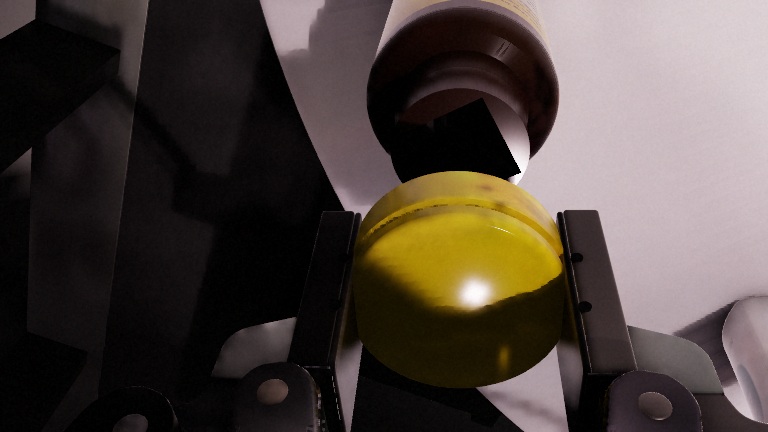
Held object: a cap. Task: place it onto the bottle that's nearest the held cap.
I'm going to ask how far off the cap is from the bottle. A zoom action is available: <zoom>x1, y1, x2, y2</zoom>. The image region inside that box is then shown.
<zoom>300, 0, 690, 390</zoom>
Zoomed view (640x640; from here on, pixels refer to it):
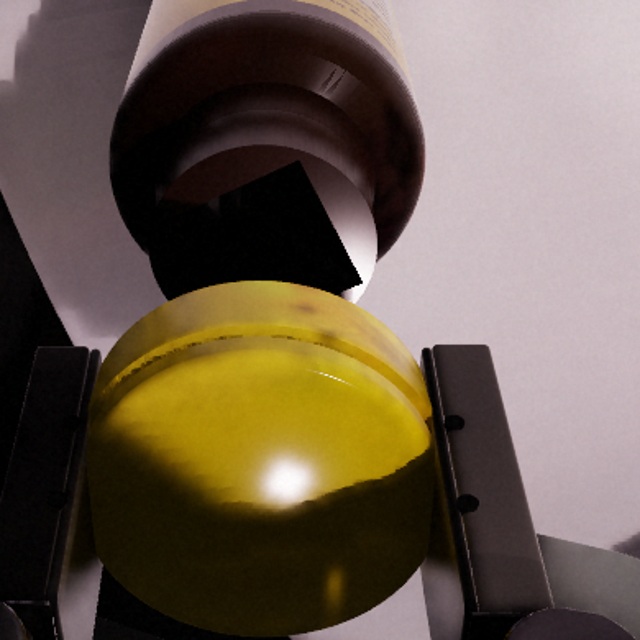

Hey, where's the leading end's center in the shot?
(257,431)

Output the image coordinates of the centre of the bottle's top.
(261,250)

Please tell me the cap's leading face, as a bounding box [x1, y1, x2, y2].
[87, 281, 433, 560]

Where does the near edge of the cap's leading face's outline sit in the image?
(263,280)

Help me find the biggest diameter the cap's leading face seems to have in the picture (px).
346 px

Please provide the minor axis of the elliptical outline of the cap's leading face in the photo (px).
278 px

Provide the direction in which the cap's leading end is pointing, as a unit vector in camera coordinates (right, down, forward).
[0.09, -0.53, 0.84]

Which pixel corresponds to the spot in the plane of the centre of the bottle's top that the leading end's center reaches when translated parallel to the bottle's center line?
(262,282)

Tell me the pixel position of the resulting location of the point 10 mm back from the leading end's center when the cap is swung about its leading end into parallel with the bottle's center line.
(255,488)

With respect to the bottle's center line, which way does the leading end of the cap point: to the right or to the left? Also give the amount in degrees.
Left, 1°

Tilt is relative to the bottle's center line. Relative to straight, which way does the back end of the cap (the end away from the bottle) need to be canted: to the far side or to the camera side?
Far side

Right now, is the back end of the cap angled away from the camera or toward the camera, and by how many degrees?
Toward the camera, 2 degrees

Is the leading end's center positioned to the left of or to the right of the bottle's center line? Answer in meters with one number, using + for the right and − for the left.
0.0004

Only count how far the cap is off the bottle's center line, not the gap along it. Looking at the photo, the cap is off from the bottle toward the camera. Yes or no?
No
